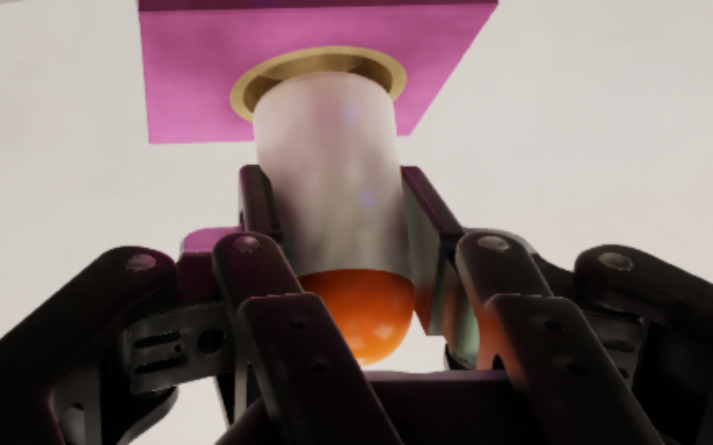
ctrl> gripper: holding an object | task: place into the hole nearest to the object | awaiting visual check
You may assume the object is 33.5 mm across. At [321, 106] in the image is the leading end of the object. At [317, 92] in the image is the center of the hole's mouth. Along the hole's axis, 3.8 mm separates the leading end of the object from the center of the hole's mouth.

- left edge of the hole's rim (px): [243, 102]
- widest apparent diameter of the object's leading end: 135 px
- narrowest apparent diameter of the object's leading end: 72 px
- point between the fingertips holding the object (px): [324, 202]
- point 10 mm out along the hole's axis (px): [322, 129]
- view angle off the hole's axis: 63°
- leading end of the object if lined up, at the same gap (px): [319, 106]
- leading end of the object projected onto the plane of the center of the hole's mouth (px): [319, 92]
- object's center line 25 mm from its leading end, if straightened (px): [335, 204]

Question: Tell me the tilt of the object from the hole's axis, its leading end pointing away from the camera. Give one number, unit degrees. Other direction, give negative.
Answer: 6

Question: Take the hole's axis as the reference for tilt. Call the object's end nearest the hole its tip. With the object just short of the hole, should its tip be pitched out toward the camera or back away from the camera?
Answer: Out toward the camera

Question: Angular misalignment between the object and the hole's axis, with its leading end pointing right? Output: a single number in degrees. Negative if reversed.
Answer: 1

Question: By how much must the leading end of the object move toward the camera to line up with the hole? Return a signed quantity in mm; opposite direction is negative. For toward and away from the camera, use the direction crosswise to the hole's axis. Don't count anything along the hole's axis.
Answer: 0.3
